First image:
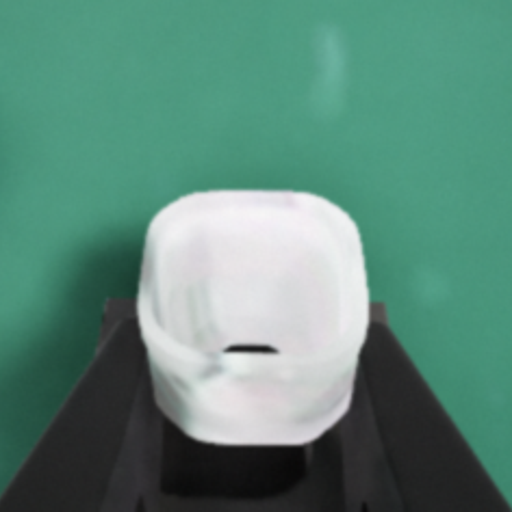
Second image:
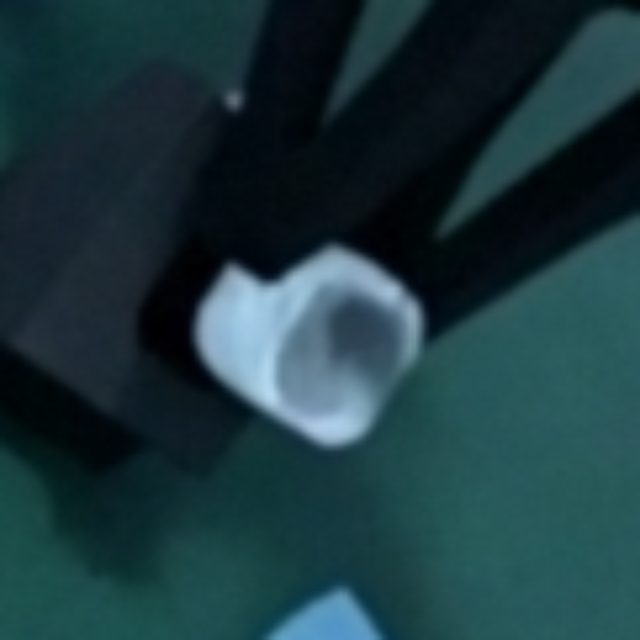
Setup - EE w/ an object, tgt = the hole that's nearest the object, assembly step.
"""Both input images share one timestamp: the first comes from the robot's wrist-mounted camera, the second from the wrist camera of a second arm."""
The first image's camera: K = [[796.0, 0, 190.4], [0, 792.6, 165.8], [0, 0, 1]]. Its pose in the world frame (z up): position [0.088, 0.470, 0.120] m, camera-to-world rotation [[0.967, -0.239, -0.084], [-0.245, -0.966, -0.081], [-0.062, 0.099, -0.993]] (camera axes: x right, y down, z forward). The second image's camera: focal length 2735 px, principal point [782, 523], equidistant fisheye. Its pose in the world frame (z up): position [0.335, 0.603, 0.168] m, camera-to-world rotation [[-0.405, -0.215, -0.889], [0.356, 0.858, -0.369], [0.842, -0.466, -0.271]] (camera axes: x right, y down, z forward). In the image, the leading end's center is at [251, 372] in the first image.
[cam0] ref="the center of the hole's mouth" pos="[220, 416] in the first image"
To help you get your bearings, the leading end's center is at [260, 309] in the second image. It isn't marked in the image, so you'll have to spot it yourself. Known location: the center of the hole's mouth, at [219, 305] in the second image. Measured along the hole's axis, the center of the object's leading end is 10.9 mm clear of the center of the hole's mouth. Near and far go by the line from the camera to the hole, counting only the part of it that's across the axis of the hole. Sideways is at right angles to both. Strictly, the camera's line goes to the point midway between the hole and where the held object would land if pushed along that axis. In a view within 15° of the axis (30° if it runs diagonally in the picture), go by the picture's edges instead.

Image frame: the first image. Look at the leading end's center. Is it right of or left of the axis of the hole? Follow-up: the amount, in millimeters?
right, 3 mm

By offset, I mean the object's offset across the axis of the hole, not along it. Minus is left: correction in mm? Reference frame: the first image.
-3 mm

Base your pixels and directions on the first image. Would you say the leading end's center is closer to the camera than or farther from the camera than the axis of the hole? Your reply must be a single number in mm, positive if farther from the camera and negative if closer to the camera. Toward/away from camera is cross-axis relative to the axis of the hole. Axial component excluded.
-3

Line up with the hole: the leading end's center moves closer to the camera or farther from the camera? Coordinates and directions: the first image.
farther

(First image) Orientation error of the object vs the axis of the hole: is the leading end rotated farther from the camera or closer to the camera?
farther

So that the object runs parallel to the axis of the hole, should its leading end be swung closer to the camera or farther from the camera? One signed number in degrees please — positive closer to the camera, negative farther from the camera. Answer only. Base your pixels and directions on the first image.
8
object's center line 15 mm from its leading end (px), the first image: [252, 279]
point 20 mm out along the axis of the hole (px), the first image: [217, 288]
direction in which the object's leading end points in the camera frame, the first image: [0.05, 0.73, 0.68]
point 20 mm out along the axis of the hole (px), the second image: [302, 372]
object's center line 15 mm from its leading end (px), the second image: [335, 347]
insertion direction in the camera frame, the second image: [-0.63, -0.45, 0.63]
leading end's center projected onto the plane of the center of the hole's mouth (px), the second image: [216, 274]
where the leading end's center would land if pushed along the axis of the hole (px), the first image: [250, 437]
